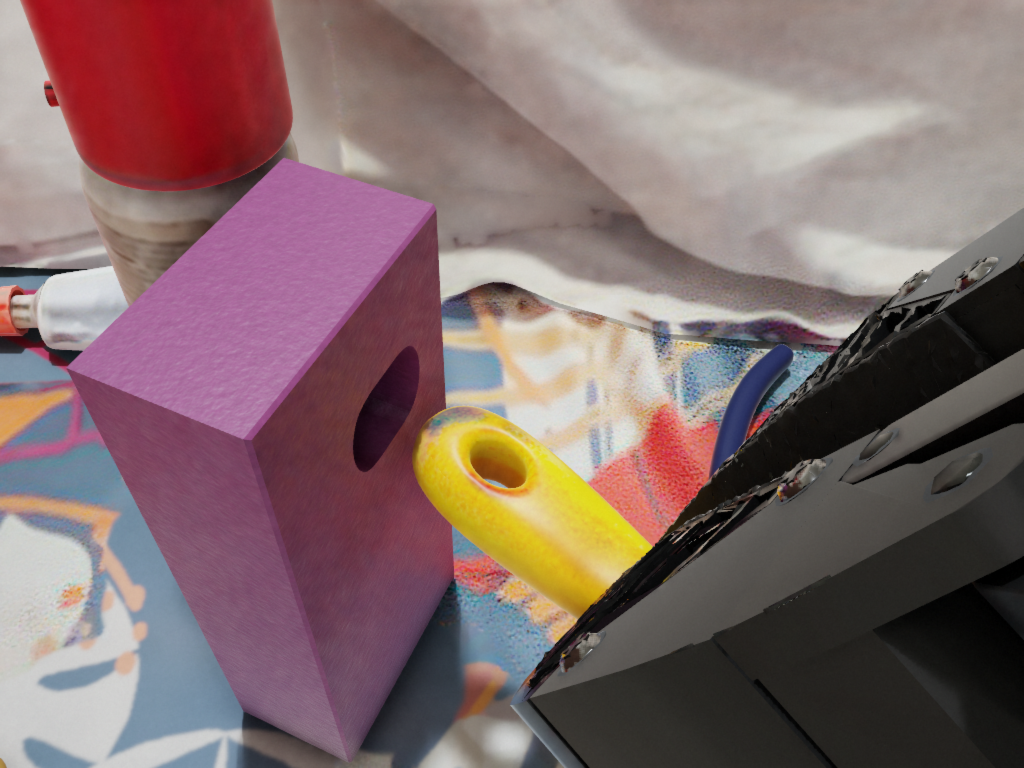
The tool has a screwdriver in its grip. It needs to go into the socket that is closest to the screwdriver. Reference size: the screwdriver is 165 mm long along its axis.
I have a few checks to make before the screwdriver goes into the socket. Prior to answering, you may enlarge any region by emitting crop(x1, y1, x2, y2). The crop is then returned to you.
crop(280, 210, 760, 690)
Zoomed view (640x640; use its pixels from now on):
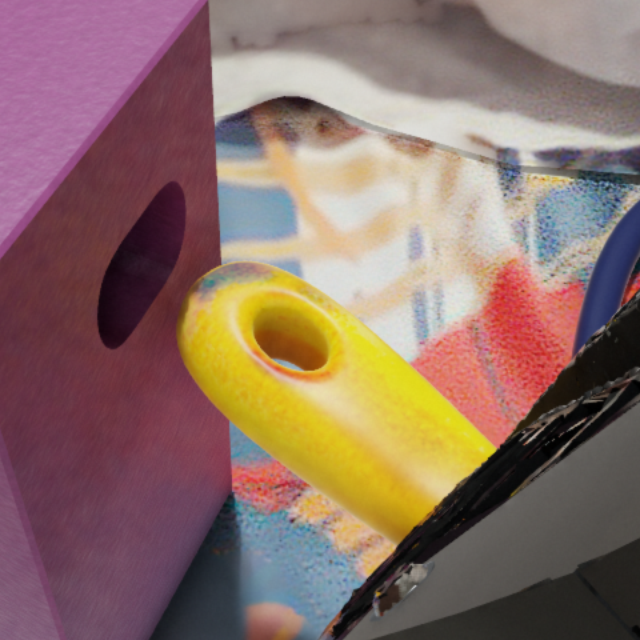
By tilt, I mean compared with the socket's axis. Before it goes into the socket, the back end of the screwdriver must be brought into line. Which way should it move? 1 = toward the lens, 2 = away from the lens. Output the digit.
2
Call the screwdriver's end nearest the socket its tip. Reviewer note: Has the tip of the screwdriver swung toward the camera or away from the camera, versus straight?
The tip has swung 7° away from the camera.
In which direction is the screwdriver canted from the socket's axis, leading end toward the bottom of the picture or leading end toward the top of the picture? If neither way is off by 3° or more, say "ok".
Up
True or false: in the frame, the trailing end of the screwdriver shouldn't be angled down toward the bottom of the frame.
True
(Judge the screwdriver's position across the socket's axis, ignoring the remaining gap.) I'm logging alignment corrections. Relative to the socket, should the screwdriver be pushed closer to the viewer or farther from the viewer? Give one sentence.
It should be pushed closer to the viewer.
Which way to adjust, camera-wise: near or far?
Near.
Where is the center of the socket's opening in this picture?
(144, 265)
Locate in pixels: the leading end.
(193, 287)
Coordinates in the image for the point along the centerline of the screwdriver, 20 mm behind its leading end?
(311, 384)
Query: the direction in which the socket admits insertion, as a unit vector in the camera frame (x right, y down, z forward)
[-0.91, -0.32, 0.25]
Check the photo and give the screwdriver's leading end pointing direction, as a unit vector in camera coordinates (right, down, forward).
[-0.74, -0.57, 0.36]
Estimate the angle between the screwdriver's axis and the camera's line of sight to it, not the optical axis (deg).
66
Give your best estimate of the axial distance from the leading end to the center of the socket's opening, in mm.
2.0
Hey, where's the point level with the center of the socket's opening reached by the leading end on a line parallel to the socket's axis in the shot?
(179, 282)
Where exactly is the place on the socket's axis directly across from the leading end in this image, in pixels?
(159, 270)
